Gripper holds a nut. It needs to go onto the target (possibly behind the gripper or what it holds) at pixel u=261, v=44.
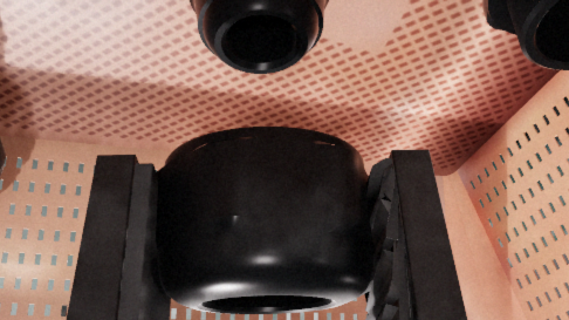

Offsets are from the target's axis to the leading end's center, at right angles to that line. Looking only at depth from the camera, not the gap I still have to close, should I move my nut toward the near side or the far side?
Toward the near side.

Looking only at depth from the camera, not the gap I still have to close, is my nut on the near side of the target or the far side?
It's on the far side.

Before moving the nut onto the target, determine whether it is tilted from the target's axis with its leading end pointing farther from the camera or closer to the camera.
Closer

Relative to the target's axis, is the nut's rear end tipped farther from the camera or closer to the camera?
Farther

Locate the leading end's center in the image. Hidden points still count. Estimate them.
x=264, y=166

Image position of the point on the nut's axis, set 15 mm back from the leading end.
x=265, y=242

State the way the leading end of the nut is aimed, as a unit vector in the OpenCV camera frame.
[-0.03, -0.94, 0.35]

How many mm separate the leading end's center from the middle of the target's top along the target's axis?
28.1 mm

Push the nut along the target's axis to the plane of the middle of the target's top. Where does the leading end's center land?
x=260, y=55

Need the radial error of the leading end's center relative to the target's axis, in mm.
3.5
